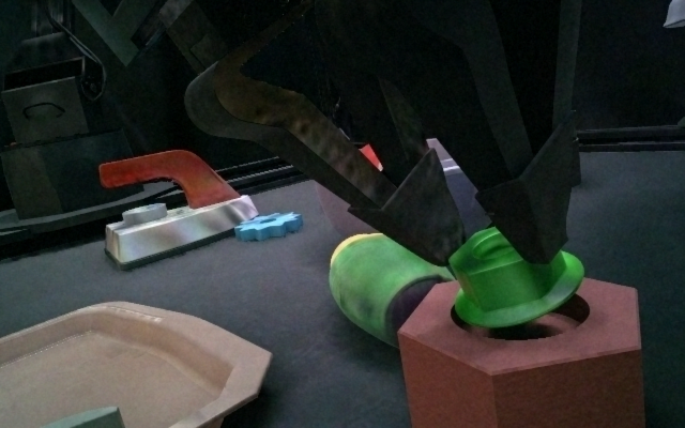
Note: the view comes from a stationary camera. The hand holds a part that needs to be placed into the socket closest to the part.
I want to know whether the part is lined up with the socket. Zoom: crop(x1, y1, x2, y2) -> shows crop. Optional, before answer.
crop(385, 128, 685, 428)
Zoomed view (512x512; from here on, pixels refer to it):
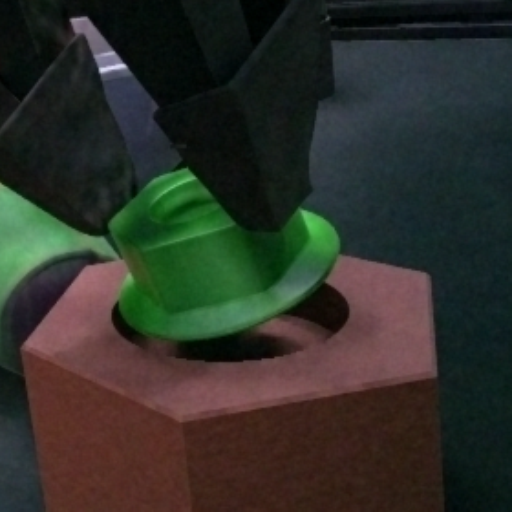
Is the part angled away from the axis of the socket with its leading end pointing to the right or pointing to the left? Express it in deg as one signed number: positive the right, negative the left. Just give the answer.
16
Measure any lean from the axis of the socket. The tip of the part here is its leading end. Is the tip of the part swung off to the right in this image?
Yes.
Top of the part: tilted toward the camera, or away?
Toward
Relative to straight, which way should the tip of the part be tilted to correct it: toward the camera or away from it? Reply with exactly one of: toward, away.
toward
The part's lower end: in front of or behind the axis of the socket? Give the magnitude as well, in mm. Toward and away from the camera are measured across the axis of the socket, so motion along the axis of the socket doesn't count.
0 mm
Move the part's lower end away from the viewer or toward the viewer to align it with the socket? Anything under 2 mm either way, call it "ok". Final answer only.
ok
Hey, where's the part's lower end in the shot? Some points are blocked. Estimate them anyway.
(224, 272)
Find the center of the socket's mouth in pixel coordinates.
(225, 308)
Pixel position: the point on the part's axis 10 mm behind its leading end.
(199, 216)
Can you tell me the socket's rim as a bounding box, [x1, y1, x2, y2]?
[111, 265, 349, 361]
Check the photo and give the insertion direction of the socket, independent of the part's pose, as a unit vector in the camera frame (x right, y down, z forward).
[0.17, 0.96, 0.21]
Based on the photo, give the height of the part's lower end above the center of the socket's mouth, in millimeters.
6
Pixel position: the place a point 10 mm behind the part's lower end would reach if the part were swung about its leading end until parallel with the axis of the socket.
(218, 209)
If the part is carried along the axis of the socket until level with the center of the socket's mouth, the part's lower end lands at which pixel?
(228, 308)
